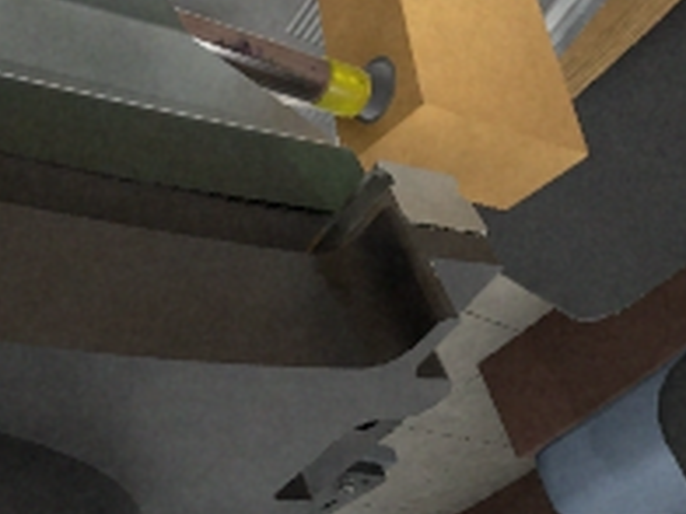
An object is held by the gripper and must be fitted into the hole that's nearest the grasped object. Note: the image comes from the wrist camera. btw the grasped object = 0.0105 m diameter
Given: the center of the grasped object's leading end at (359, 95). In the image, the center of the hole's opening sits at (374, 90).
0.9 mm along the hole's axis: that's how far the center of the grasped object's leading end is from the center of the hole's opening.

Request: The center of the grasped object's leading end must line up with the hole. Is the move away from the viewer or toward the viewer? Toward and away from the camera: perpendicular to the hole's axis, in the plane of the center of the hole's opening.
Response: Toward

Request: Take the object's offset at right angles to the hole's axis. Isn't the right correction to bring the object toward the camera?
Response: Yes

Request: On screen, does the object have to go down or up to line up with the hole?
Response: Up

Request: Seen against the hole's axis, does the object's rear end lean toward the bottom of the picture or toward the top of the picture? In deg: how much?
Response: Up, 1 deg
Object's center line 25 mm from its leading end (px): (256, 60)
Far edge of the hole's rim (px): (358, 85)
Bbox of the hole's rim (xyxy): [356, 62, 392, 118]
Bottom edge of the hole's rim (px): (365, 118)
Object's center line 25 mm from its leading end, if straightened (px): (254, 62)
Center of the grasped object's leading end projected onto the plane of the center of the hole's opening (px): (363, 96)
